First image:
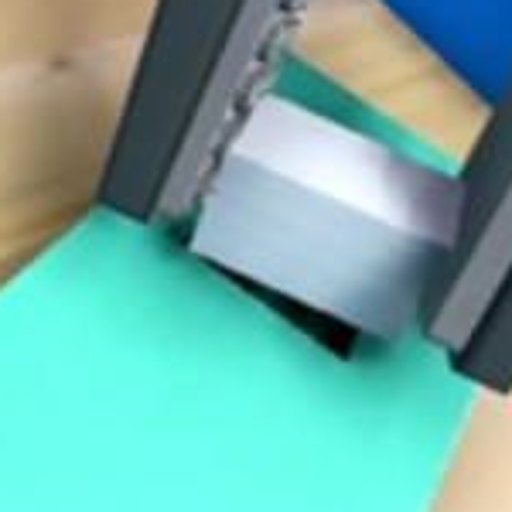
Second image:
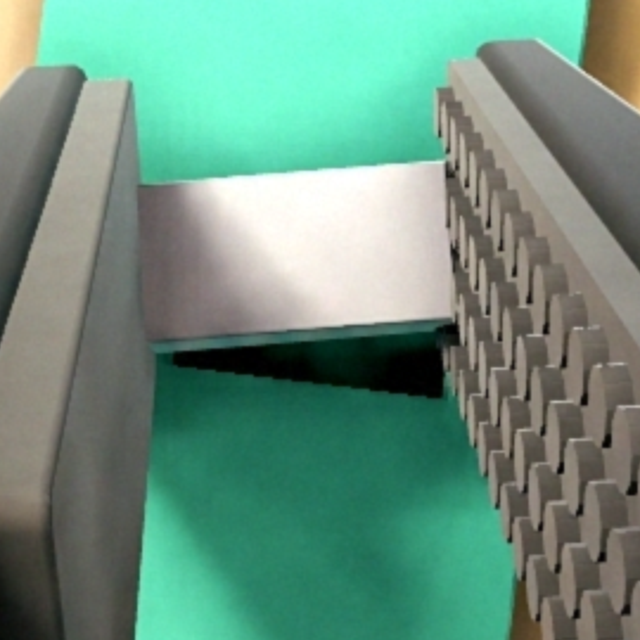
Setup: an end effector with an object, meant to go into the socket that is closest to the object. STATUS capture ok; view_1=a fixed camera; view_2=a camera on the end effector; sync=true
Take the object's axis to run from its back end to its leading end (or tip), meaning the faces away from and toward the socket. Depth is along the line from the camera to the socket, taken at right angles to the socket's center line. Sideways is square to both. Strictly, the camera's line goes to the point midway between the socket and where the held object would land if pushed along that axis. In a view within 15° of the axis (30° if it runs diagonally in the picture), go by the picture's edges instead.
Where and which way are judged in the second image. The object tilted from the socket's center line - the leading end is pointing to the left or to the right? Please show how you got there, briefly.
Leading end at [288, 270]
10 mm back along its center line: [293, 255]
If it were straight, that would be at [284, 249]
The difference has a component of 8.8 px to the right
At about 15.71 px/mm, that's 8.8 / 15.71 = 0.6 mm
Its back end leans asin(0.6 / 10) = 3° that way, so its leading end points to the left
Answer: Left

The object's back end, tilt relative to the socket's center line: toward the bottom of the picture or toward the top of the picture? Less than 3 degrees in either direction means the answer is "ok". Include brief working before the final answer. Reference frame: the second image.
Leading end at [288, 270]
10 mm back along its center line: [293, 255]
If it were straight, that would be at [284, 249]
The difference has a component of 5.7 px toward the bottom of the picture
At about 15.72 px/mm, that's 5.7 / 15.72 = 0.4 mm
Its back end leans asin(0.4 / 10) = 2° that way, so its leading end points toward the top of the picture
Answer: ok

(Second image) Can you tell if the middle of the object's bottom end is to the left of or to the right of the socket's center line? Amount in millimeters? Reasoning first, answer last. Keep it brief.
Leading end at [288, 270], socket at [313, 307]
Gap along the axis ≈ 4.2 mm
Pushed straight in, it lands at [290, 277]
Its miss has a component of 23.0 px to the left
Scale that way ≈ 13.86 px/mm
Offset = 23.0 / 13.86 = 1.7 mm
Answer: 1.7 mm left

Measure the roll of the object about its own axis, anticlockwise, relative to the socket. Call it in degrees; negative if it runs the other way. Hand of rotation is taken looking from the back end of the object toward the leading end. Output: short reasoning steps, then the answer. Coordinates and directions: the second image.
Across its leading end, its midline runs from [145, 281] to [431, 258]
Matched to the socket, that would run from [146, 252] to [430, 288]
So it's rolled about 12° anticlockwise
Answer: +12

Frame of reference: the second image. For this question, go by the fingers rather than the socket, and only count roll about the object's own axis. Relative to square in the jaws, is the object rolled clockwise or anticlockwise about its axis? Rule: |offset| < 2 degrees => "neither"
neither

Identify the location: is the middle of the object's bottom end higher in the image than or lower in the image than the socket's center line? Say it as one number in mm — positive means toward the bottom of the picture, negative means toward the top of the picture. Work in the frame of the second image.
-2.1

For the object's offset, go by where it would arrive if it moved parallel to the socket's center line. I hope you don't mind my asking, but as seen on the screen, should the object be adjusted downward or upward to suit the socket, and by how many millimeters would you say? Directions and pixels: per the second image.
Downward, 2.1 mm
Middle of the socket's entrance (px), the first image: [280, 265]
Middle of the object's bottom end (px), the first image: [304, 260]
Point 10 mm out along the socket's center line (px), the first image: [321, 197]
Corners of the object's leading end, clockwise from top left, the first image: [222, 185], [410, 271], [395, 344], [188, 249]
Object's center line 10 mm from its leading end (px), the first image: [346, 182]
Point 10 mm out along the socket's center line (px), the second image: [311, 291]
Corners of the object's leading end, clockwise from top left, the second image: [139, 209], [426, 186], [437, 330], [151, 353]
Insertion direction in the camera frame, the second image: [0.04, 0.00, 1.00]
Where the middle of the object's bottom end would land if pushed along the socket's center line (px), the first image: [287, 287]

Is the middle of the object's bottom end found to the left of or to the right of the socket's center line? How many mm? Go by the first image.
1.8 mm right

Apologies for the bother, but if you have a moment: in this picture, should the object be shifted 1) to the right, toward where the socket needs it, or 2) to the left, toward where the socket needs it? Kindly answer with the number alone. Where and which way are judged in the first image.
2

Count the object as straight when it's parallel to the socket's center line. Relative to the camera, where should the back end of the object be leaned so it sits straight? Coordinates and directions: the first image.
Toward the camera

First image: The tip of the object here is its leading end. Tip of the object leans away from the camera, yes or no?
No
